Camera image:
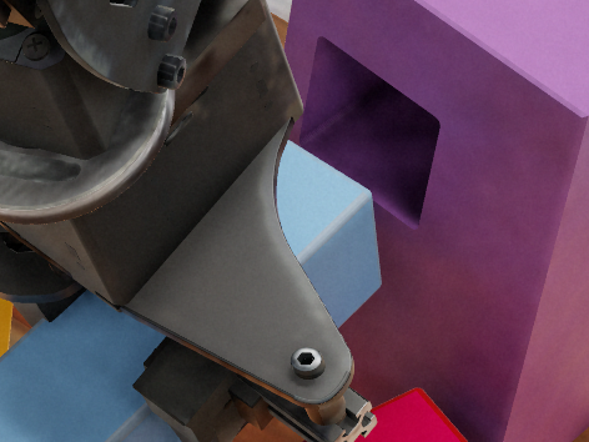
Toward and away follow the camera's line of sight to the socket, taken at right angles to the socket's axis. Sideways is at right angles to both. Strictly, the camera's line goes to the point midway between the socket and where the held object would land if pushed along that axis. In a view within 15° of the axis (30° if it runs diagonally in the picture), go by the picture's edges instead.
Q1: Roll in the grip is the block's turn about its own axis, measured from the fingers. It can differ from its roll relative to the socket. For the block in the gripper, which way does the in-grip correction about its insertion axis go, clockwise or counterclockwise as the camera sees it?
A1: clockwise
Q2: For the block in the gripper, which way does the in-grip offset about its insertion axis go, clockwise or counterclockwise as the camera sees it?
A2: counterclockwise
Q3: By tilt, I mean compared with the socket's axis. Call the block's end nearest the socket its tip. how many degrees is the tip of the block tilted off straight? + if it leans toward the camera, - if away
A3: +9°
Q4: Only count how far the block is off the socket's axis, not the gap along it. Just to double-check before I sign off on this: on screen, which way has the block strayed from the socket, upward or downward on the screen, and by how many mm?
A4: Downward, 5 mm
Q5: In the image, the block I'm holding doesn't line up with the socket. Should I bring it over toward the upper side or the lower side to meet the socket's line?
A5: upper
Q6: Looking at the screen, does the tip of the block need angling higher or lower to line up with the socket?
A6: Lower
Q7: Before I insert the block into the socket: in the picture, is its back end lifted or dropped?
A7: Dropped
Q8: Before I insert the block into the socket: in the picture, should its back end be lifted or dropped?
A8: Lifted
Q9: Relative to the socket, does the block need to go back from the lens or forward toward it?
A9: Forward toward the lens, 10 mm.
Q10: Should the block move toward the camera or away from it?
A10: toward
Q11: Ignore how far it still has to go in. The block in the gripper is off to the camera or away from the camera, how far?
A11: Away from the camera, 10 mm.
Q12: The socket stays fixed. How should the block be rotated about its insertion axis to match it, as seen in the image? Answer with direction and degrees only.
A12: clockwise 6 degrees
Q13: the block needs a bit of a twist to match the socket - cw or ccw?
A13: cw
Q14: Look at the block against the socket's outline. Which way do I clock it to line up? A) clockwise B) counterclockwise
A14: A
